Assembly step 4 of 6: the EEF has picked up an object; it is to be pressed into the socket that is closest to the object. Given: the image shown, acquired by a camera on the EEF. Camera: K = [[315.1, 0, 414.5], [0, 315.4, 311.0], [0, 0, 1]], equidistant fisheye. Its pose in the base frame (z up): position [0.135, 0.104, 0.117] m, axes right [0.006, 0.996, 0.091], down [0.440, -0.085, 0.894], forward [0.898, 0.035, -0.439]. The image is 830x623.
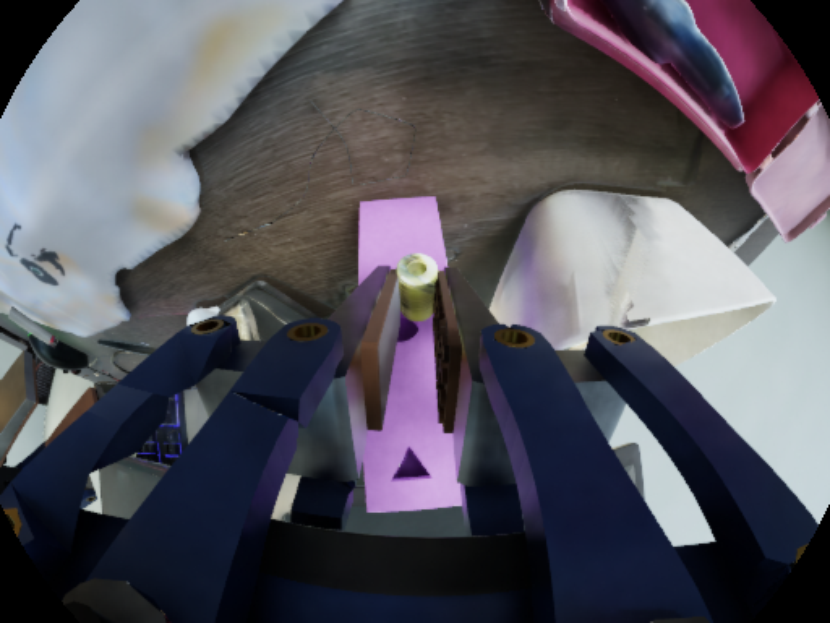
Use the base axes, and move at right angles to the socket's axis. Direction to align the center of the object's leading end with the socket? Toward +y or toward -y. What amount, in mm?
7 mm -y

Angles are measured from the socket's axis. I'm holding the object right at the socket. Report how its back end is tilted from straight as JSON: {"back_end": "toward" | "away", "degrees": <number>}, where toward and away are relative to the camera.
{"back_end": "away", "degrees": 5}

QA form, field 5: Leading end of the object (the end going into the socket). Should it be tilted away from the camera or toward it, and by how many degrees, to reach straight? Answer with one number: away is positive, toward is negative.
5°

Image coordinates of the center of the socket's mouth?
(399, 322)

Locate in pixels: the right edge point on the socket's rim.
(420, 320)

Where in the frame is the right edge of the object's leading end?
(435, 306)

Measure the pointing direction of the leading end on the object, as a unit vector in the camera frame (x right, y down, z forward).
[0.01, 0.51, 0.86]

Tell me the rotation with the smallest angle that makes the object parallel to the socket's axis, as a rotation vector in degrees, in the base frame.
[0, 5, 0]

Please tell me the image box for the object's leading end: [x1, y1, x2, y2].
[399, 292, 434, 322]

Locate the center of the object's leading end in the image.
(417, 307)

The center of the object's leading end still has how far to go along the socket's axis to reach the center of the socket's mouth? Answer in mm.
8 mm

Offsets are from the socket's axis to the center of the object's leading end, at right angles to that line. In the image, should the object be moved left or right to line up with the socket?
Left

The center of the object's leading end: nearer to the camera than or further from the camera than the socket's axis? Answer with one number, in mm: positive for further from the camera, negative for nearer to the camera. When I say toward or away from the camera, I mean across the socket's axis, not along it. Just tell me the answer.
2

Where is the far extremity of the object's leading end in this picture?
(416, 292)

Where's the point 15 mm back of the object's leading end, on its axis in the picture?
(417, 282)

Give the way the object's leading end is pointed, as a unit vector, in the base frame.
[1.00, -0.01, 0.08]

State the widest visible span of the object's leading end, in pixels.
35

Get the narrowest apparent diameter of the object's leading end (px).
30

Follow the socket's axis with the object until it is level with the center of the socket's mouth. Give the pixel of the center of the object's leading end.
(417, 316)
